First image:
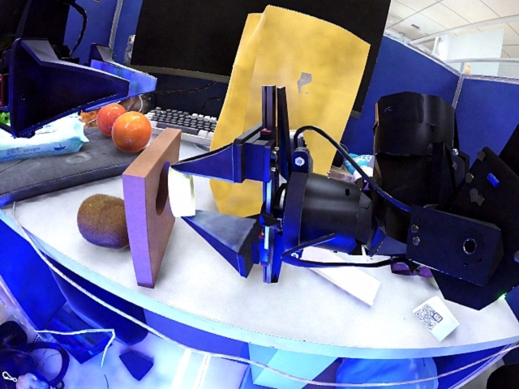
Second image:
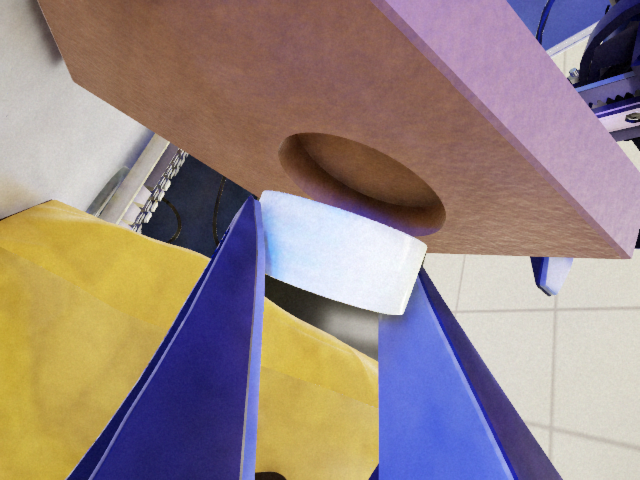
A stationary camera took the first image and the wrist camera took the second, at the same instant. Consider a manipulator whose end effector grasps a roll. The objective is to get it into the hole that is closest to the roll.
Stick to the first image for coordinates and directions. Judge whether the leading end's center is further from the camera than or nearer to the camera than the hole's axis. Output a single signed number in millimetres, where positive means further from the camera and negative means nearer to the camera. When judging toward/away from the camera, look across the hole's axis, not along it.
-0.3
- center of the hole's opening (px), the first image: (163, 188)
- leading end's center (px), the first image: (172, 190)
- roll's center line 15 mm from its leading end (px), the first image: (189, 189)
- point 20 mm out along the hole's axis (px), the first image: (185, 192)
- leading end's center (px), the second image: (344, 219)
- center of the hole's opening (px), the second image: (357, 192)
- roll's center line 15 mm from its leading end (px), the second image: (325, 273)
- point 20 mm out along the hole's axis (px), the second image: (326, 257)
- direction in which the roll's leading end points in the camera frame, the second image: [0.32, -0.95, 0.01]
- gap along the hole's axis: 8.8 mm
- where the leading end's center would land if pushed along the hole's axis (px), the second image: (357, 191)
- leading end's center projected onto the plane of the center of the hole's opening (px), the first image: (163, 189)
